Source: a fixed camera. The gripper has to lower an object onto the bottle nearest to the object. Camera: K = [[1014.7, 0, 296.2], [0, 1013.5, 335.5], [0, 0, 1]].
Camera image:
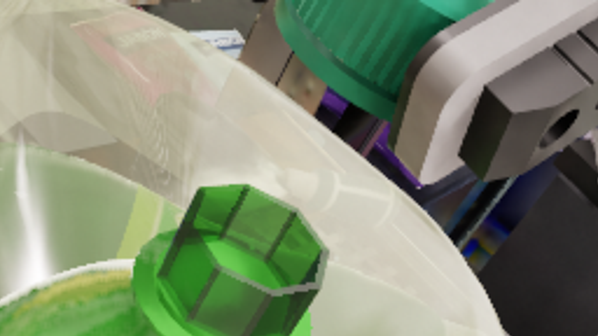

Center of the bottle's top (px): (259, 236)
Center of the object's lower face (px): (373, 57)
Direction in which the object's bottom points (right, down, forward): [-0.47, 0.63, 0.62]
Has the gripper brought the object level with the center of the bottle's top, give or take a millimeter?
No
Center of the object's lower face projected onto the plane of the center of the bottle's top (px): (270, 232)
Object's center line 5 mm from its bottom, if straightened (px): (390, 28)
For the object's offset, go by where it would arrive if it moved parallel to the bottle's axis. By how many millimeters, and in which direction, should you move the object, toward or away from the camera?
2.7 mm toward the camera
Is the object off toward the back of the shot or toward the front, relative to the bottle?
Toward the back
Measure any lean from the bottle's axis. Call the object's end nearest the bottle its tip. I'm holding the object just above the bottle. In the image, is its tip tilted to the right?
No
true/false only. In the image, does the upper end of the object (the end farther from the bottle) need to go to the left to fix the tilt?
true
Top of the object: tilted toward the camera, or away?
Away
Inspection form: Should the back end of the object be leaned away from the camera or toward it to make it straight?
The back end should be leaned 2° toward the camera.
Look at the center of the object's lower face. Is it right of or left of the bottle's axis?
Right
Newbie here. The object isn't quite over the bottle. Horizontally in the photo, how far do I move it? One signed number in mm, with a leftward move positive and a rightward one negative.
+1.2 mm
